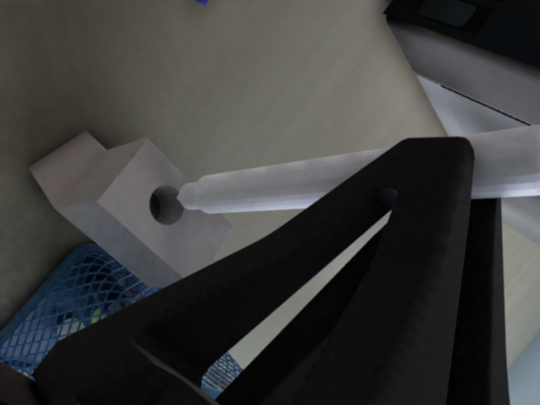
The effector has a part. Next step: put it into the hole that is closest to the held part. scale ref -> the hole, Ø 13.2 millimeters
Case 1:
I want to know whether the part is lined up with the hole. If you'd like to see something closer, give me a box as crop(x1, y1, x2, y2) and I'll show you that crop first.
crop(150, 130, 300, 280)
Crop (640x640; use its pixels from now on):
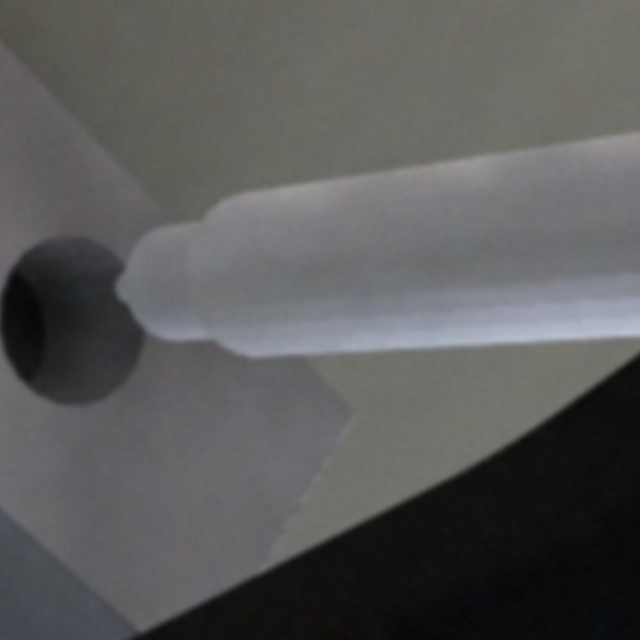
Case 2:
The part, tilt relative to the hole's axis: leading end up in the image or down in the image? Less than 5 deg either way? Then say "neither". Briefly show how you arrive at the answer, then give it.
Leading end at (123, 288)
50 mm back along its center line: (556, 243)
If it were straight, that would be at (578, 223)
The difference has a component of 16.8 px down in the image
At about 16.34 px/mm, that's 16.8 / 16.34 = 1.0 mm
Its back end leans asin(1.0 / 50) = 1° that way, so its leading end points up in the image
Answer: neither
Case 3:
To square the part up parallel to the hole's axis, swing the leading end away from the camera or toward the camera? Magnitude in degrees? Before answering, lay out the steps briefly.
Leading end at (123, 288)
50 mm back along its center line: (556, 243)
If it were straight, that would be at (578, 223)
The difference has a component of 23.5 px toward the camera
At about 11.33 px/mm, that's 23.5 / 11.33 = 2.1 mm
Its back end leans asin(2.1 / 50) = 2° that way, so its leading end points away from the camera
Answer: Toward, 2 deg
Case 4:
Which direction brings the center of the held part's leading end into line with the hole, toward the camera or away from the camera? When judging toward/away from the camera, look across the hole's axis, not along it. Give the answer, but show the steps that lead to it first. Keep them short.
Leading end at (123, 288), hole at (73, 320)
Gap along the axis ≈ 1.8 mm
Pushed straight in, it lands at (109, 290)
Its miss has a component of 39.9 px away from the camera
Scale that way ≈ 10.85 px/mm
Offset = 39.9 / 10.85 = 3.7 mm
Answer: Toward
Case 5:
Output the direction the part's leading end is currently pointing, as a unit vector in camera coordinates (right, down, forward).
[-0.67, 0.05, 0.75]
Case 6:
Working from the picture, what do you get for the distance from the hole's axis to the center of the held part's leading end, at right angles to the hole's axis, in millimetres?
4.2 mm
